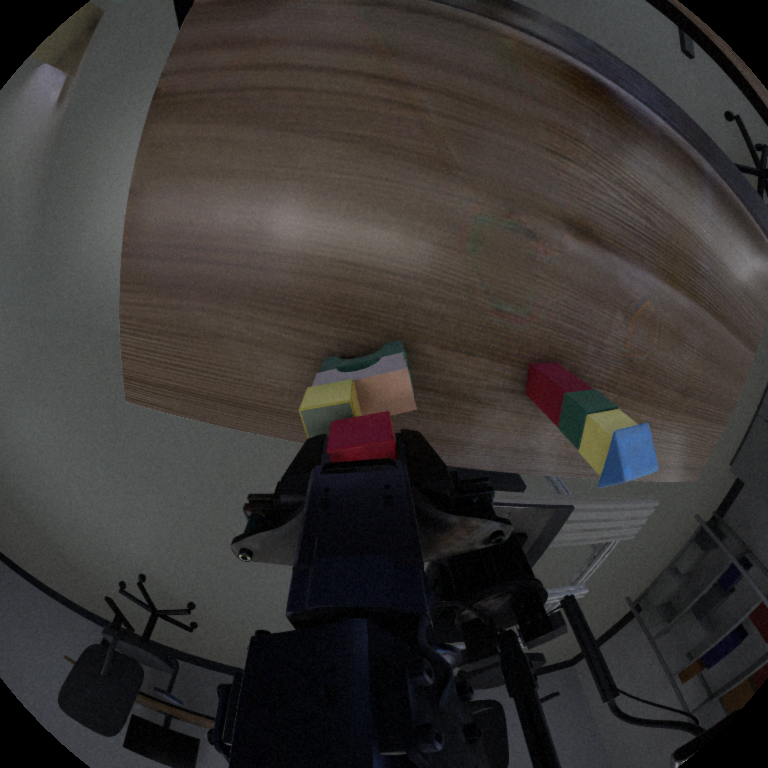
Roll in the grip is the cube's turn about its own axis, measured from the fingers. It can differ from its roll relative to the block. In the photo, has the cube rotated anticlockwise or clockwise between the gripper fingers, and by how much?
It has rotated 6.3° anticlockwise between the fingers.
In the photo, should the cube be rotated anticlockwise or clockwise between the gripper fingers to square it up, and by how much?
It should be rotated 6.3° clockwise between the fingers.
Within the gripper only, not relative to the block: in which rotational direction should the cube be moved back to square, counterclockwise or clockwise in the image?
Clockwise
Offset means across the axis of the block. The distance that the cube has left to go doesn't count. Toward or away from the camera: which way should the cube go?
Toward the camera
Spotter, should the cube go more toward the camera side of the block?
Yes
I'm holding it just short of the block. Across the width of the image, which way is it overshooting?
To the right.
